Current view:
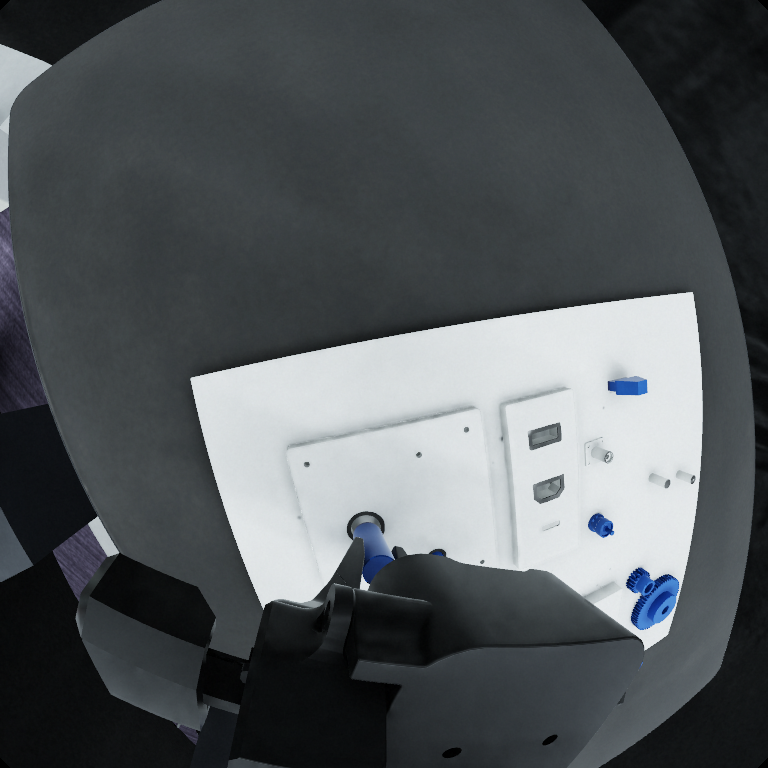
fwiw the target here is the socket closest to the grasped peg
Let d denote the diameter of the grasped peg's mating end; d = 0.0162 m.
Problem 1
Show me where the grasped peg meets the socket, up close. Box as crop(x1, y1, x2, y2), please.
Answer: crop(310, 490, 440, 620)
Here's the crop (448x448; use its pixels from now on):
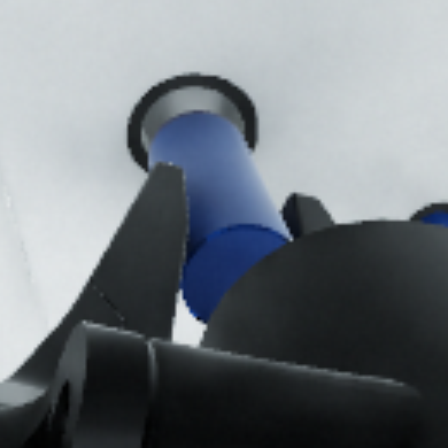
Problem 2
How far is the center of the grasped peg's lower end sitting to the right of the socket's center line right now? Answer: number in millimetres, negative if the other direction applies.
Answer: 0.0
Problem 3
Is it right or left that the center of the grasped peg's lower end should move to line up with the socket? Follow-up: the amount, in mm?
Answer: 0.0 mm
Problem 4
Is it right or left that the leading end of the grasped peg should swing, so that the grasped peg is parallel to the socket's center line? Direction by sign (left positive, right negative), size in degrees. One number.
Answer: -3
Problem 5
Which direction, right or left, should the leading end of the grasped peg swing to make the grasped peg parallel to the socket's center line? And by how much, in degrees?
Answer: 3° right
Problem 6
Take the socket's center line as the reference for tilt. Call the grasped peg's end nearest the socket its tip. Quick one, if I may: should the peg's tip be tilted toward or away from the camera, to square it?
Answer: Toward
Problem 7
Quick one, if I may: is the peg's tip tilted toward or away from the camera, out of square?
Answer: Away
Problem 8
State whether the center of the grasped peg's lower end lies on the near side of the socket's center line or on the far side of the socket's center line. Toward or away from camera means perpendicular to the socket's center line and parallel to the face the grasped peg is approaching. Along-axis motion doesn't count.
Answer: Far side
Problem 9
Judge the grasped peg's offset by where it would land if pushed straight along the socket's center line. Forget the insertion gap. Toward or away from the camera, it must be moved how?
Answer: Toward the camera
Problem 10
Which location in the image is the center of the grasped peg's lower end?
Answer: [197, 155]
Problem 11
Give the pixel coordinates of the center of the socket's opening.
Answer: [192, 132]
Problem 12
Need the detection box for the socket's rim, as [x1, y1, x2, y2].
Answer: [141, 87, 244, 176]
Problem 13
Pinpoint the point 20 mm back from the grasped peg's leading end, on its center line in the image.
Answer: [213, 198]
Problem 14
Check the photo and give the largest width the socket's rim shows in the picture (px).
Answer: 104
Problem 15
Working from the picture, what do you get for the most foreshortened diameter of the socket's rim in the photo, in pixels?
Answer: 89
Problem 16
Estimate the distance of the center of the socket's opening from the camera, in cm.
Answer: 21.7 cm
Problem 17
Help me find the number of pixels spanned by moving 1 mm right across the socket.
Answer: 6.0
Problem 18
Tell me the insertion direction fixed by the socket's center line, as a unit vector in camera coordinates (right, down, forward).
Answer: [-0.13, -0.08, 0.99]
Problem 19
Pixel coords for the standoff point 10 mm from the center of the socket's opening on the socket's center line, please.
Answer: [197, 160]
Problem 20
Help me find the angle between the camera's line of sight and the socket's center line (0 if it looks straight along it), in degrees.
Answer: 27
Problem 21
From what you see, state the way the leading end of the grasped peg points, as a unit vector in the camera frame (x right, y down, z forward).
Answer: [-0.16, 0.07, 0.98]
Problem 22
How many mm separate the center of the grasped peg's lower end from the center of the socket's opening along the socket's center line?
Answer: 4.0 mm
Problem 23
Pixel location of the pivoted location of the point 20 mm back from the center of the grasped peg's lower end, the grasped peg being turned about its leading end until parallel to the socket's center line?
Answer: [208, 215]
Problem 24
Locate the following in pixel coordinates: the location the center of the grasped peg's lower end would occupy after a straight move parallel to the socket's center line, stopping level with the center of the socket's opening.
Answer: [195, 144]
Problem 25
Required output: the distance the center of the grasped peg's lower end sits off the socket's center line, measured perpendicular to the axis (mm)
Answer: 2.3
